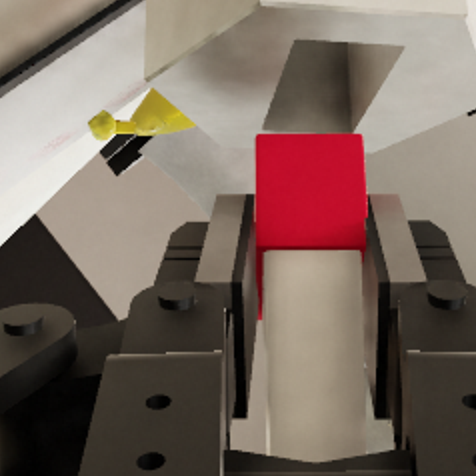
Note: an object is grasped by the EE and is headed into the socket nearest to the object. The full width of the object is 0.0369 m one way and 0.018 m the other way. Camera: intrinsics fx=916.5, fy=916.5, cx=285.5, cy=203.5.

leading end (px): [304, 182]
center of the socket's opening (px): [326, 92]
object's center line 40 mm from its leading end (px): [310, 398]
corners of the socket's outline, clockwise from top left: [294, 38], [406, 45], [352, 134], [260, 130]
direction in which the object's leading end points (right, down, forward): [-0.02, -0.90, 0.43]
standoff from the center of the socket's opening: 16.1 mm
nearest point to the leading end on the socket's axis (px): [330, 173]
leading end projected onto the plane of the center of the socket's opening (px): [301, 102]
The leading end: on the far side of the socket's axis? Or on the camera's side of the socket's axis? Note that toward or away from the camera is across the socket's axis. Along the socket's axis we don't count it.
far side
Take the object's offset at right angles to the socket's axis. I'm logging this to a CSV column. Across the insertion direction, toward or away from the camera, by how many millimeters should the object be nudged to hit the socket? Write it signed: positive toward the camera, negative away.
3.9
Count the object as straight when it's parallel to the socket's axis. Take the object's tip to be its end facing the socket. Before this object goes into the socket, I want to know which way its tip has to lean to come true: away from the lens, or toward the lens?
Toward the lens
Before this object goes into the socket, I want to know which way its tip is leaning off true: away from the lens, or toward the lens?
Away from the lens
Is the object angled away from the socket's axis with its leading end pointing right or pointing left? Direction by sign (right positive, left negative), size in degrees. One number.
0.2
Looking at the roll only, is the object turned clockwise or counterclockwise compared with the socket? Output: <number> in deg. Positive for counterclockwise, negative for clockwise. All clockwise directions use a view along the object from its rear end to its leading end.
8.1
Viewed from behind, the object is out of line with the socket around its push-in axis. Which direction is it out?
Counterclockwise
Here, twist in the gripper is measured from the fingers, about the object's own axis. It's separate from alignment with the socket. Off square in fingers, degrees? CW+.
+2.6°
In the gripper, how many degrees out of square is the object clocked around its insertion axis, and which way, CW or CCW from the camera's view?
2.6° CW
